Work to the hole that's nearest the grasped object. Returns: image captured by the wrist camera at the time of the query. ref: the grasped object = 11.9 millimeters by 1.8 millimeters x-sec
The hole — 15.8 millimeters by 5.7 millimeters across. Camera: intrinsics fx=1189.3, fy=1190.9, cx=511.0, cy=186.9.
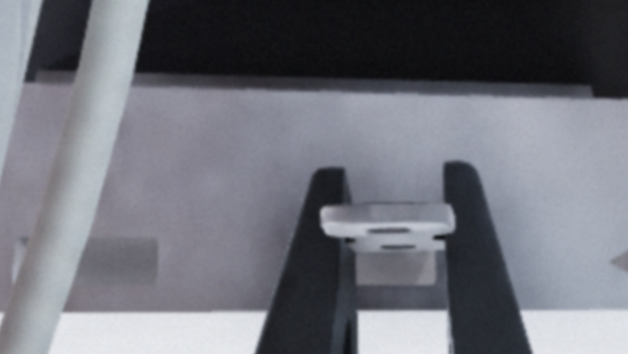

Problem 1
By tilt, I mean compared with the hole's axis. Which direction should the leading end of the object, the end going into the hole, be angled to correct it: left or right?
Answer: left
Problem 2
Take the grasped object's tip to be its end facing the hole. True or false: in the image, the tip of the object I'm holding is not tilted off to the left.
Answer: True
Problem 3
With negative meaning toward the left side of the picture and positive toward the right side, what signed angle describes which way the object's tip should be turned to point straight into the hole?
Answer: -3°
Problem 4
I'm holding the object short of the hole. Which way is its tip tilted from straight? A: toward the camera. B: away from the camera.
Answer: B
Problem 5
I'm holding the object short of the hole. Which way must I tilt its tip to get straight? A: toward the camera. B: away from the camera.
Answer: A
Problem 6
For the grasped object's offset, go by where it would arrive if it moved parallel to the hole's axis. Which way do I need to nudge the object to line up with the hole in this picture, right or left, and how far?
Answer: Left, 3 mm
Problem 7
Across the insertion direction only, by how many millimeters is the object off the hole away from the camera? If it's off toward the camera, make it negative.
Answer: +2 mm
